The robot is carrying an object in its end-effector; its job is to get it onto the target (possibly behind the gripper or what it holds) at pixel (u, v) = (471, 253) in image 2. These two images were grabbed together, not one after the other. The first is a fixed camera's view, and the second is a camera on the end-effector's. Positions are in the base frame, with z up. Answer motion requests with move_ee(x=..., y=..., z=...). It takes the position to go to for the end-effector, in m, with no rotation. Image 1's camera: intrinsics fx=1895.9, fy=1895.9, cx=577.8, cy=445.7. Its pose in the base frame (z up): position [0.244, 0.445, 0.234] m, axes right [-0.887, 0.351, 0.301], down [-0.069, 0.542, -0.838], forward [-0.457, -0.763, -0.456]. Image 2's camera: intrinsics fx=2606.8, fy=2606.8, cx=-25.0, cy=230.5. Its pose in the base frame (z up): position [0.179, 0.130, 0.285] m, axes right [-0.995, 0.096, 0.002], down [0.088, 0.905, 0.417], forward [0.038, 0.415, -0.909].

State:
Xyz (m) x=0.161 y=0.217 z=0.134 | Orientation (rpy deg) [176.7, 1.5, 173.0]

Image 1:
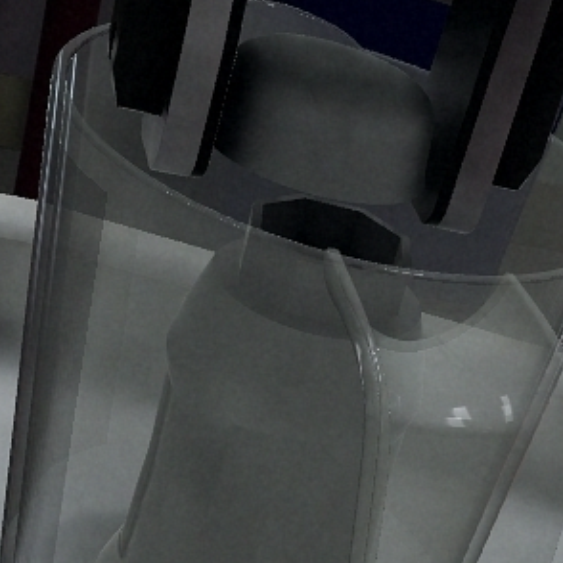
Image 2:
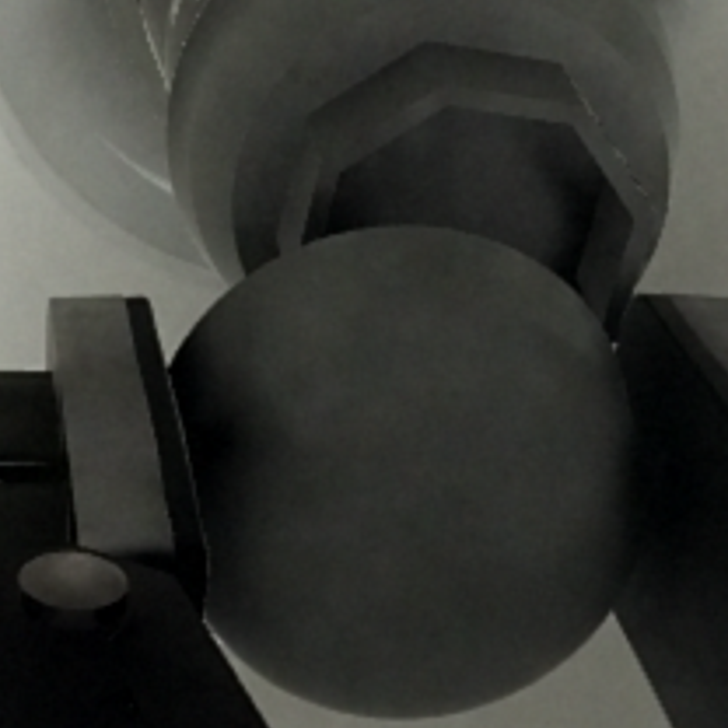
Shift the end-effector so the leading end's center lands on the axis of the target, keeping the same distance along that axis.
move_ee(x=0.153, y=0.211, z=0.134)
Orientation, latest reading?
[176.7, 1.5, 173.0]
